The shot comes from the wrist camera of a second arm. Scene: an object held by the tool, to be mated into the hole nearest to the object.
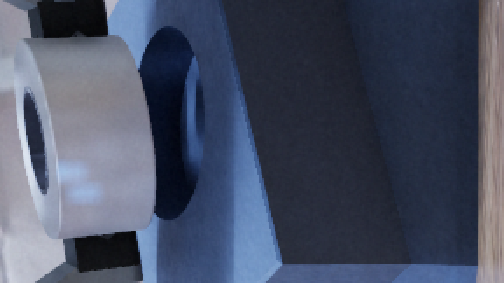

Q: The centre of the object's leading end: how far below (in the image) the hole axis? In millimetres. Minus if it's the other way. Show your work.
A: Leading end at (129, 133), hole at (166, 124)
Gap along the axis ≈ 10.8 mm
Pushed straight in, it lands at (167, 136)
Its miss has a component of 11.5 px down in the image
Scale that way ≈ 3.59 px/mm
Offset = 11.5 / 3.59 = 3.2 mm
So: 3.2

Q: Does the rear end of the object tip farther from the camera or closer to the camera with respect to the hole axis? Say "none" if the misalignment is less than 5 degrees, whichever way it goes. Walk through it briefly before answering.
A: Leading end at (129, 133)
20 mm back along its center line: (54, 139)
If it were straight, that would be at (55, 129)
The difference has a component of 2.8 px farther from the camera
At about 1.15 px/mm, that's 2.8 / 1.15 = 2.4 mm
Its rear end leans asin(2.4 / 20) = 7° that way, so its leading end points closer to the camera
So: Farther
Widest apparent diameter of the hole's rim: 194 px
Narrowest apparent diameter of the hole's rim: 72 px
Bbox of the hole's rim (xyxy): [132, 26, 204, 220]
